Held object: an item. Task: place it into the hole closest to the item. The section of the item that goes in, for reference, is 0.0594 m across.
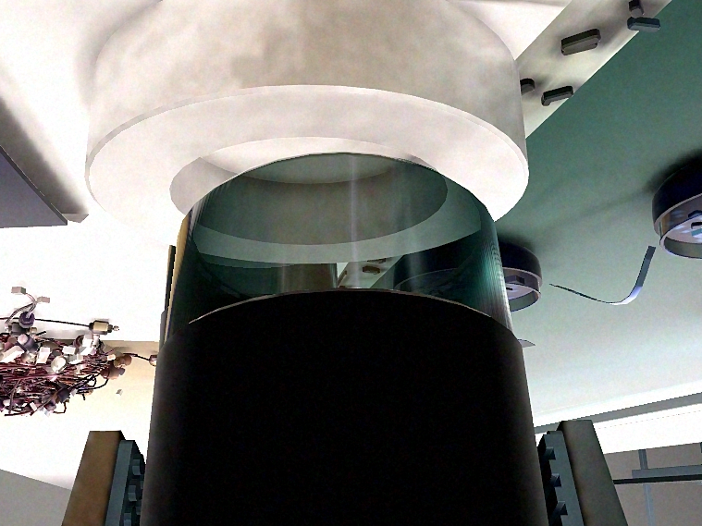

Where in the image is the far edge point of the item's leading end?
(336, 306)
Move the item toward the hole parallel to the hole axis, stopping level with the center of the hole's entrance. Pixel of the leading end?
(336, 152)
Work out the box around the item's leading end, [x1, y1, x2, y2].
[185, 146, 486, 306]
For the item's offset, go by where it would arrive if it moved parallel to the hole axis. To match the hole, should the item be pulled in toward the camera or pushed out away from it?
Pushed out
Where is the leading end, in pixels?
(337, 240)
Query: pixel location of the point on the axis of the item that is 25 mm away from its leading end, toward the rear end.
(340, 363)
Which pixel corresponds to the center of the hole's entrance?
(309, 200)
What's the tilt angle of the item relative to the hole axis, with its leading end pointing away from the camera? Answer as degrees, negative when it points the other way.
+12
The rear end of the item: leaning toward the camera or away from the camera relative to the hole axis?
Toward
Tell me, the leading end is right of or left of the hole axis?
Right
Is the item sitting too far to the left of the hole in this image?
No
